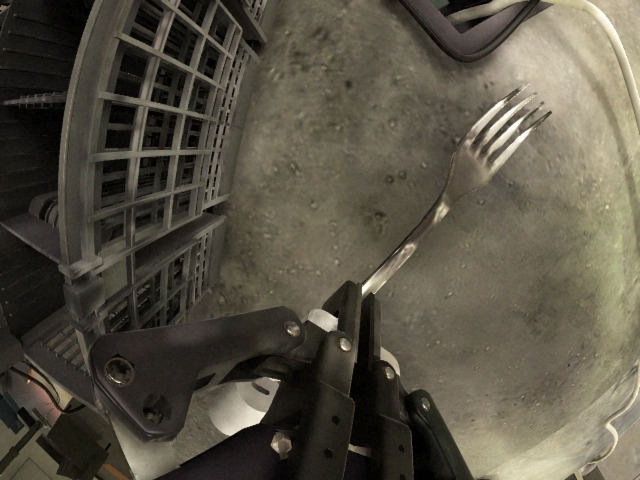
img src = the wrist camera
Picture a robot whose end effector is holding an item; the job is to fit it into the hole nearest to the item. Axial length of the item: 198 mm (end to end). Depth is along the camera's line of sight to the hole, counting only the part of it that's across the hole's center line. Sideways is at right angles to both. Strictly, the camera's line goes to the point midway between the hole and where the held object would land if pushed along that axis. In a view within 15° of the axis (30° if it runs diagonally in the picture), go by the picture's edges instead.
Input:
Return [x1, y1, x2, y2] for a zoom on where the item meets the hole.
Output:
[210, 350, 310, 450]
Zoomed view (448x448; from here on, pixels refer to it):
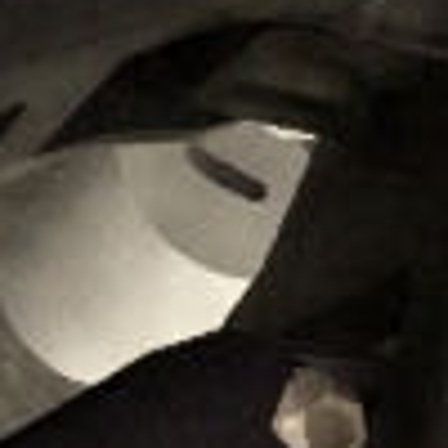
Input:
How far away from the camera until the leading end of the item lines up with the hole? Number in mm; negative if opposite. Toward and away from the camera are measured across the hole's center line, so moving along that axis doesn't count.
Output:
3.6
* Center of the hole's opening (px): (225, 175)
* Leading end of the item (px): (273, 129)
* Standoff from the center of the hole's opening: 17.2 mm
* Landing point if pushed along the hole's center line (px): (211, 186)
